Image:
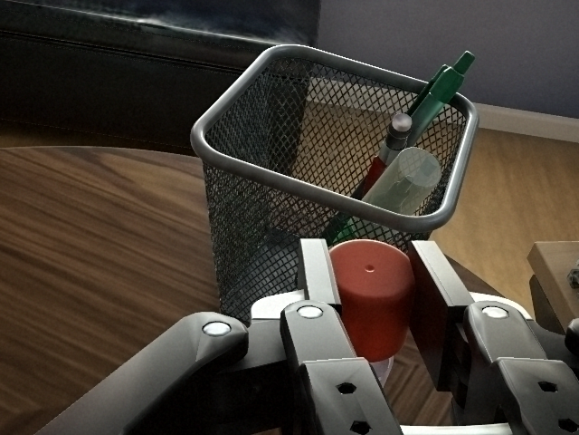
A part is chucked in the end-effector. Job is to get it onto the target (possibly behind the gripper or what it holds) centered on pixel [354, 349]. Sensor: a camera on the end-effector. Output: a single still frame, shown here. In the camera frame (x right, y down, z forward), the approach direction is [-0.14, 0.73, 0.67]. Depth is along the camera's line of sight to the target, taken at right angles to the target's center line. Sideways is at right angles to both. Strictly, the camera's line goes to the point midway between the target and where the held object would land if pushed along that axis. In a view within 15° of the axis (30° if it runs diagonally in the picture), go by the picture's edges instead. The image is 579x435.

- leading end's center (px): (359, 326)
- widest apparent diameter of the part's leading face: 95 px
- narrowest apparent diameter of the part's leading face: 68 px
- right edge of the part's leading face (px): (406, 340)
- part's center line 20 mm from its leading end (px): (368, 272)
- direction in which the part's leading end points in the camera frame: [-0.05, 0.80, 0.60]
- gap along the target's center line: 10.8 mm

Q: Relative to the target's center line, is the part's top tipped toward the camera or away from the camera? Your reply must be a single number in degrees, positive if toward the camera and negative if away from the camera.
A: -4

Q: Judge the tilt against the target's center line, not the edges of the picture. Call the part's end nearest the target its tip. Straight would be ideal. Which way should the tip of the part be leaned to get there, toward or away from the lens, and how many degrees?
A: Away from the lens, 4°

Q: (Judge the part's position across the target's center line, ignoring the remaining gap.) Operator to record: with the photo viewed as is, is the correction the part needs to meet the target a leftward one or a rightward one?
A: Rightward

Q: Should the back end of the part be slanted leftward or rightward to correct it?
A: It should be slanted rightward.
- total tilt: 8°
